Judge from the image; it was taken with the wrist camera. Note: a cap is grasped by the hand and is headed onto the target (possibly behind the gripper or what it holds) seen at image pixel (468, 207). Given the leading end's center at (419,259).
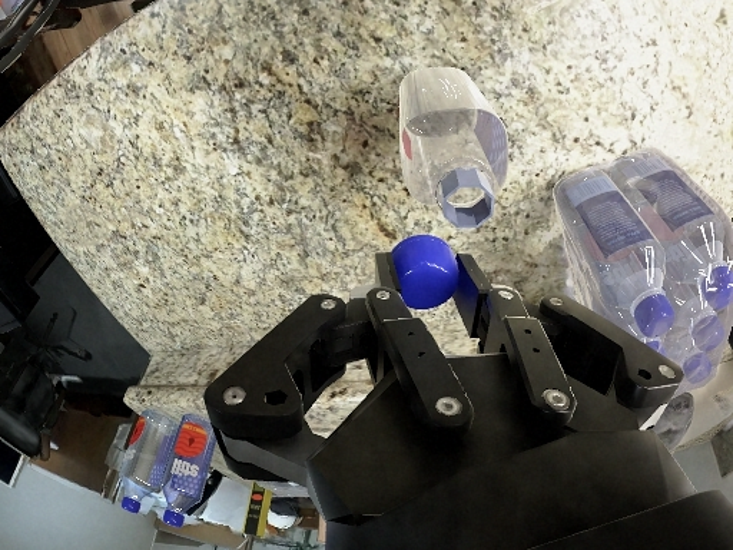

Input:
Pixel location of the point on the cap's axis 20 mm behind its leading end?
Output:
(426,289)
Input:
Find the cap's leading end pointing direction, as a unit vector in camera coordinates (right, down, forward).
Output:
[-0.04, -0.67, 0.74]
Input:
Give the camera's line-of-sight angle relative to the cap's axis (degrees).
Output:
41.2°
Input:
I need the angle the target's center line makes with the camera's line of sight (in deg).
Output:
33.7°
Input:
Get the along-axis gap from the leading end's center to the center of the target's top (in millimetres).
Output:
17.9 mm
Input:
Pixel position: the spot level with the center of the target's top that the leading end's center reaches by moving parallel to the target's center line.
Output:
(418,236)
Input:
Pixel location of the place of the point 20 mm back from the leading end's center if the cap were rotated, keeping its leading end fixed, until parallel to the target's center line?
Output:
(421,289)
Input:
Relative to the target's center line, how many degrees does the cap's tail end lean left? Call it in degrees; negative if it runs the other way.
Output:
-6.5
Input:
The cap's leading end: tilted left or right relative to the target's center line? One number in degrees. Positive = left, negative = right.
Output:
+6.5
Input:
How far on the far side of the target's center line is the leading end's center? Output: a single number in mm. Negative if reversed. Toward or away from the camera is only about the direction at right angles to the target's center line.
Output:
+13.4
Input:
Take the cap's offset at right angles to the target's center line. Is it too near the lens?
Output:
No
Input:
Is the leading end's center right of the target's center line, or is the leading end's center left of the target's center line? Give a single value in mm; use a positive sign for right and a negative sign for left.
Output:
-26.7
